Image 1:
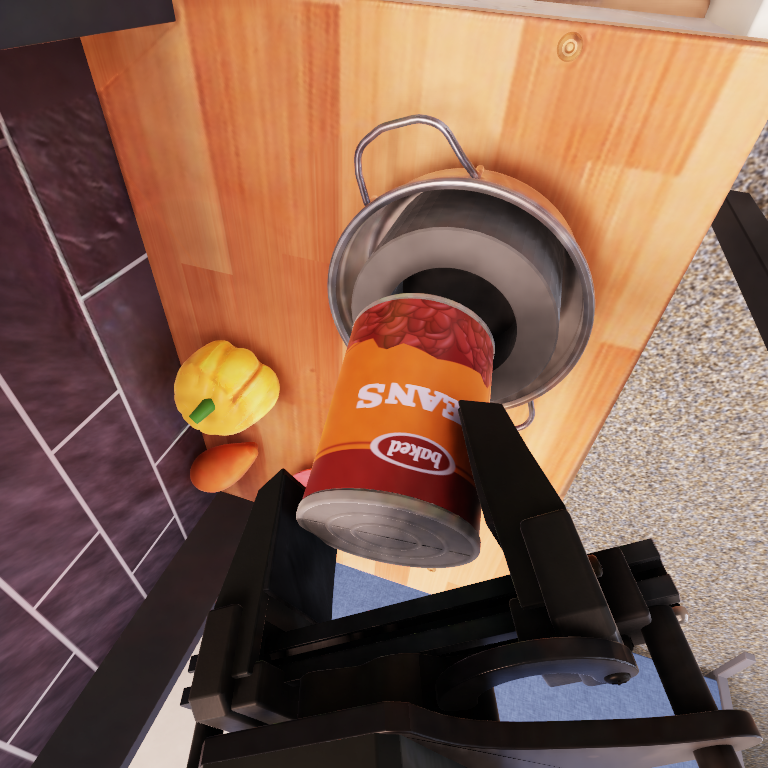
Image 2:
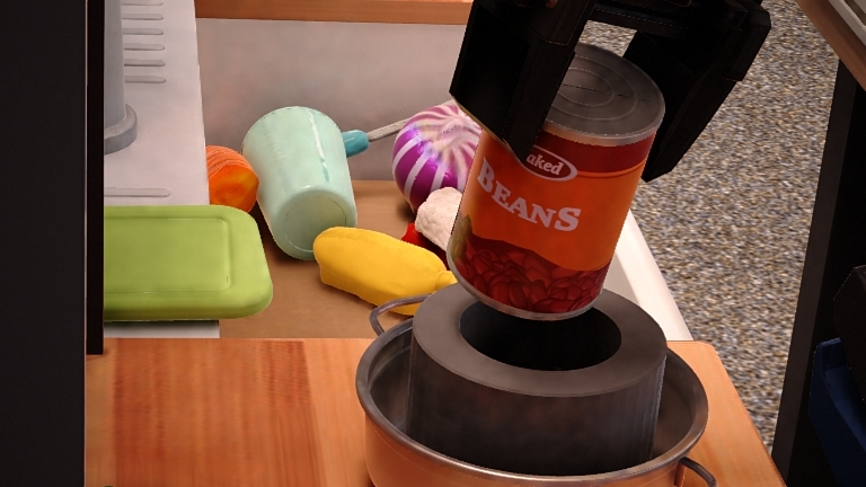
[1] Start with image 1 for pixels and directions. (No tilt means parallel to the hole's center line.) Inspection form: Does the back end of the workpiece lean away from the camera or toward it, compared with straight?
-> The back end leans 11.0° away from the camera.

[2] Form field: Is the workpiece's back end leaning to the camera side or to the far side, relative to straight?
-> The back end leans 11.0° to the far side.

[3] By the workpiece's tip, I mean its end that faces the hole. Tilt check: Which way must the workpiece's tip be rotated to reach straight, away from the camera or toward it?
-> The tip must be rotated 11.0° away from the camera.

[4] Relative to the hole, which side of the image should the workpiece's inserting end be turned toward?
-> Right

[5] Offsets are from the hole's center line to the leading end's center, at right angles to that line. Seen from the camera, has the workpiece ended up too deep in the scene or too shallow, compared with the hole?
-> Too shallow

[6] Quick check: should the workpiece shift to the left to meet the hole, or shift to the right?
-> It should shift to the right.

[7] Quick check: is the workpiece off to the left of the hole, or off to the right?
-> It's off to the left.

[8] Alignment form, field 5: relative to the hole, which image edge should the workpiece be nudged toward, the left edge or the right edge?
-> Right edge
